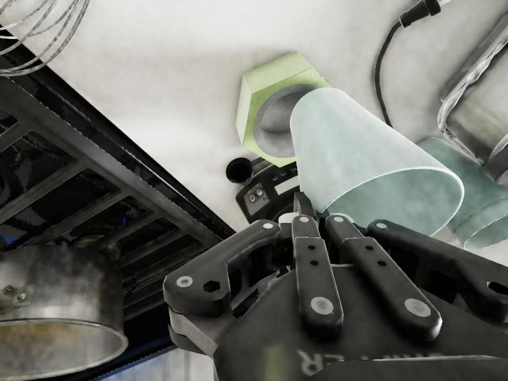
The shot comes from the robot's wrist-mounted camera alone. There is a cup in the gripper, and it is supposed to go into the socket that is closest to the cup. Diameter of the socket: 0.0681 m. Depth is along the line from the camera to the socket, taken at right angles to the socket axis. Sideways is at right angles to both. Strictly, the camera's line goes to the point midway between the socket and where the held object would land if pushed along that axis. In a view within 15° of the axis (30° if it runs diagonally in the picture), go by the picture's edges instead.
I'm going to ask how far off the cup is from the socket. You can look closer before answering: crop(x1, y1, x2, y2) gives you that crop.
crop(210, 30, 460, 280)
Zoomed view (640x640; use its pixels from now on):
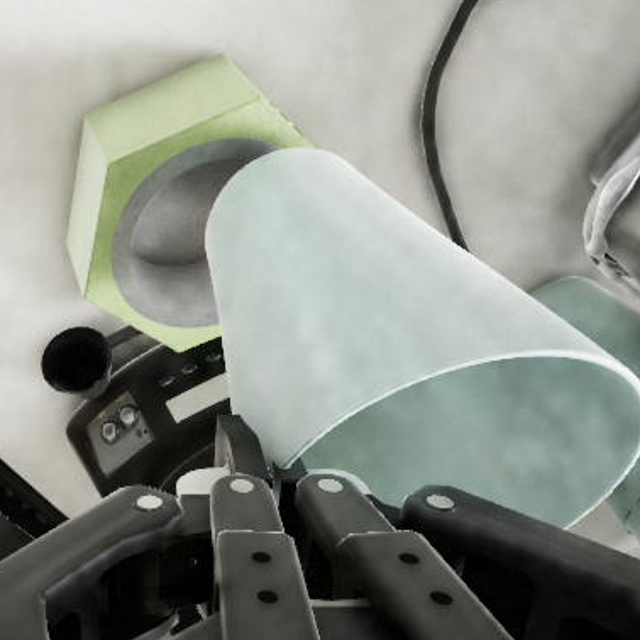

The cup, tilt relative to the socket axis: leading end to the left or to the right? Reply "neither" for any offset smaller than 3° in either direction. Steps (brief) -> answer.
Leading end at (281, 221)
50 mm back along its center line: (327, 301)
If it were straight, that would be at (341, 302)
The difference has a component of 12.0 px to the left
At about 3.39 px/mm, that's 12.0 / 3.39 = 3.5 mm
Its rear end leans asin(3.5 / 50) = 4° that way, so its leading end points to the right
So: Right

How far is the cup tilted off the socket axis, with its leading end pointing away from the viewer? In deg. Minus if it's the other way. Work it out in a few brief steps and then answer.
If it were straight, the cup would be seen about 39° from end-on
It's seen about 35° from end-on
Its rear end leans 39 - 35 = 4° toward the viewer, so its leading end points away from the viewer
So: +4

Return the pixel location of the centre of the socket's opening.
(214, 243)

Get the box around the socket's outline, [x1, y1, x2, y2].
[129, 158, 298, 314]

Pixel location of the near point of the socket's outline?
(168, 181)

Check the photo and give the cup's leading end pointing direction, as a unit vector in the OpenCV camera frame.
[-0.11, -0.70, 0.70]

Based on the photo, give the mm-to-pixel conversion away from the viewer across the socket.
2.1

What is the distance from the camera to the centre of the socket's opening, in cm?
26.7 cm

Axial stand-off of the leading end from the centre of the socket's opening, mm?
11.1 mm

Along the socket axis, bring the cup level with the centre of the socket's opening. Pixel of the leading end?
(269, 206)

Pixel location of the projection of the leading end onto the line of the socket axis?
(223, 259)
